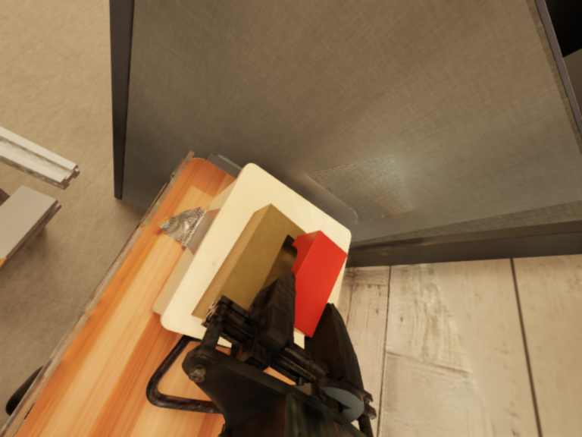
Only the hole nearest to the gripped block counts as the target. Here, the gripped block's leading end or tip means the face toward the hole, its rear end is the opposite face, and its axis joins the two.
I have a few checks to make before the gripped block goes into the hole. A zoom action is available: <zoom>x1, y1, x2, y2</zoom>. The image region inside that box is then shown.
<zoom>210, 200, 370, 360</zoom>
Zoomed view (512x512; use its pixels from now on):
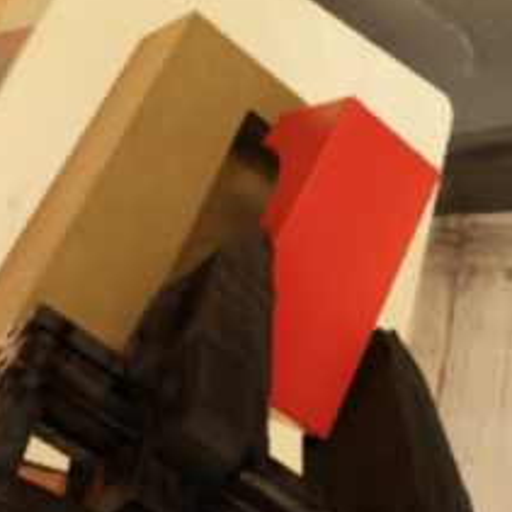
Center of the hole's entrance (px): (245, 254)
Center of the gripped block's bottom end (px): (264, 253)
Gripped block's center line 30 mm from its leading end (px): (340, 257)
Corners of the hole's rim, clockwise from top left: (249, 107), (335, 176), (240, 420), (128, 354)
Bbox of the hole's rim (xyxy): [128, 107, 335, 420]
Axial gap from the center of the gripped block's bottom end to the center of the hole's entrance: 8.1 mm
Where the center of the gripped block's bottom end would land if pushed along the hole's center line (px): (244, 254)
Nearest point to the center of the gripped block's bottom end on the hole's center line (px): (265, 253)
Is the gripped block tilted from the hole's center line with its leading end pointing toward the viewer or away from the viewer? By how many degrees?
Away, 6 degrees
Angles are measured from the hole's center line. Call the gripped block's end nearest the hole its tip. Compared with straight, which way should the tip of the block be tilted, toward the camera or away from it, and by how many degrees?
Toward the camera, 6°
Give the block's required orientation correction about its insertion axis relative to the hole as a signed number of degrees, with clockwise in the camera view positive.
-3°
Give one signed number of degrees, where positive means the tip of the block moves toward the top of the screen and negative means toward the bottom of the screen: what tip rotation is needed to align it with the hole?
-2
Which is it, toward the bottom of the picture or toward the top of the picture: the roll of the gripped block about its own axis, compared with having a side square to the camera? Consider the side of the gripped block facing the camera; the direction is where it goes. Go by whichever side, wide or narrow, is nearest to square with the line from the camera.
Up
